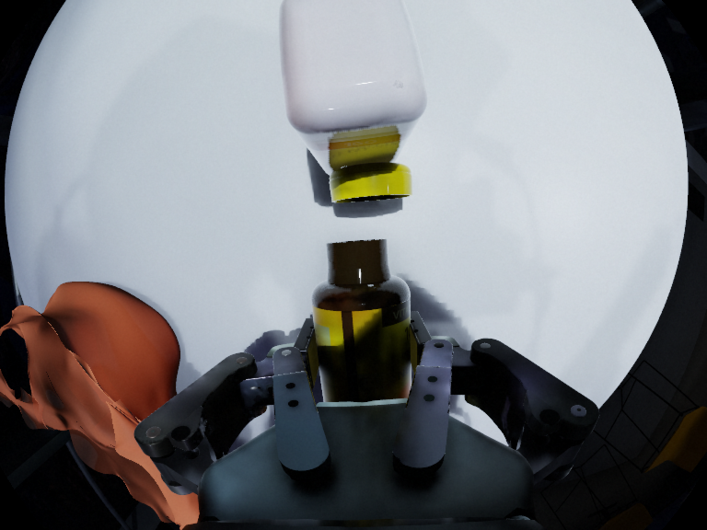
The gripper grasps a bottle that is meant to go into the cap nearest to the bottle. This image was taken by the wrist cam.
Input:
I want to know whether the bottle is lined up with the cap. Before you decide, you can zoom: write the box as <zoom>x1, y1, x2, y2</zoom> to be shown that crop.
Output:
<zoom>300, 130, 580, 410</zoom>
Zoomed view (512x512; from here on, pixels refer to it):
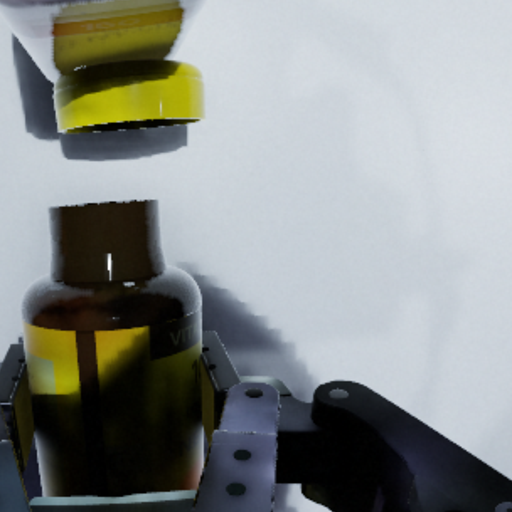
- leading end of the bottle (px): (103, 202)
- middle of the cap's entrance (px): (132, 125)
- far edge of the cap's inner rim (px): (130, 129)
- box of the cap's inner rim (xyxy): [64, 118, 201, 132]
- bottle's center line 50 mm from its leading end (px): (115, 378)
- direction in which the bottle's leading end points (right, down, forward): [-0.07, -0.99, -0.10]
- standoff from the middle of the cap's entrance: 0.0202 m
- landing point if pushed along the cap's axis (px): (96, 128)
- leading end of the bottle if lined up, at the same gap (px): (138, 199)
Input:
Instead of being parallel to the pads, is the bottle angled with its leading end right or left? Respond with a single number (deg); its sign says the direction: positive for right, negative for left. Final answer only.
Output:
0
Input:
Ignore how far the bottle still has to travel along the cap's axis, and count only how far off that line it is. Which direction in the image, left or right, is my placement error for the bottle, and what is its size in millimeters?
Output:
Left, 9.7 mm
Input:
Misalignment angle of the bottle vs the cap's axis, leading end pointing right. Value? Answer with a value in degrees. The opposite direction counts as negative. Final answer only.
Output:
1
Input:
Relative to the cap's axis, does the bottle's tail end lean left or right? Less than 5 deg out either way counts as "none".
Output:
none
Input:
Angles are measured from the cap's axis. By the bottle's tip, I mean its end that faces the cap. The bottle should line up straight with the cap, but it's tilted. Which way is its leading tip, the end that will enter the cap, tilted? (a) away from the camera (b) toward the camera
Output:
a
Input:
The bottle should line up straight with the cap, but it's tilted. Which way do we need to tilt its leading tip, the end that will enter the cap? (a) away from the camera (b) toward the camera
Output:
b
